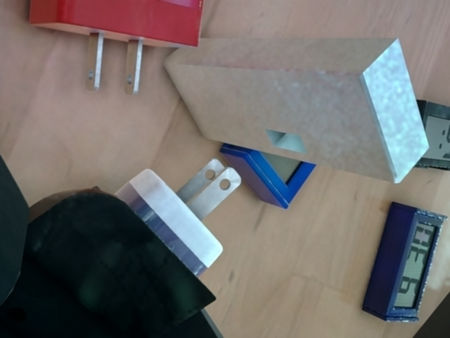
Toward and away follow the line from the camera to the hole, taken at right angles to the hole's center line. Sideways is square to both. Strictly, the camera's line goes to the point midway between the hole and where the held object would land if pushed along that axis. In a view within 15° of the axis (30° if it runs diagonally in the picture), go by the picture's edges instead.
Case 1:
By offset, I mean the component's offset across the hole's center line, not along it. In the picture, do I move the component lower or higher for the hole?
Move it lower in the picture.

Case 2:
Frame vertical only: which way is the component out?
Toward the top

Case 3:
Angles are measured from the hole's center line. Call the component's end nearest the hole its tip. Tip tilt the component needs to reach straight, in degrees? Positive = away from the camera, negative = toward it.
+16°
